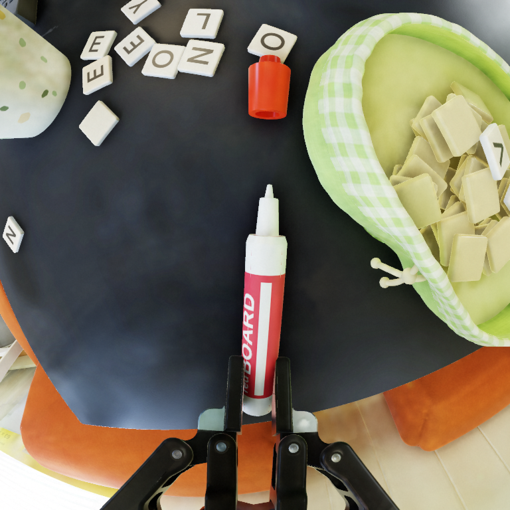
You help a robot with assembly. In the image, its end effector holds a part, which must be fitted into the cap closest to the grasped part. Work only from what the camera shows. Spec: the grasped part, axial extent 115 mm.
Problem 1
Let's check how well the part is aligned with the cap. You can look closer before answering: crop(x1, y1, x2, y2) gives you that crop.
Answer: crop(200, 60, 390, 250)
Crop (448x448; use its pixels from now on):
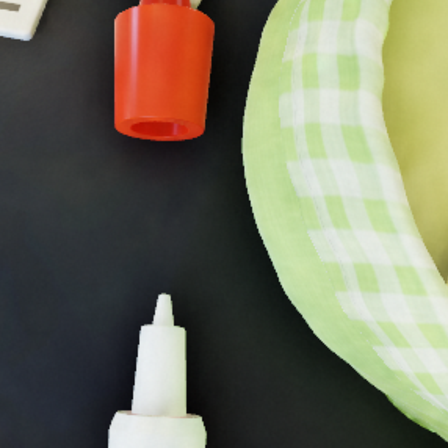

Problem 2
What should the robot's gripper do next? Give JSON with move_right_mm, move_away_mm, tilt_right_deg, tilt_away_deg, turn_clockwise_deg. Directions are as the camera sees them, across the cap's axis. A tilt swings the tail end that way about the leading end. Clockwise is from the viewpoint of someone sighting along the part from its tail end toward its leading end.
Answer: {"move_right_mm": -2.4, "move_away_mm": -2.3, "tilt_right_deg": 0, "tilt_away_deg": 7, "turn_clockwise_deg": 0}
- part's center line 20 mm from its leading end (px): (159, 402)
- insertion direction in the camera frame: [0.05, -0.97, -0.25]
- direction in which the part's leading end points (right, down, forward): [0.05, -0.99, -0.14]
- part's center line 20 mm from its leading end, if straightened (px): (158, 401)
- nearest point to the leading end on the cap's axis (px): (151, 293)
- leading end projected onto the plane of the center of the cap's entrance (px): (172, 133)
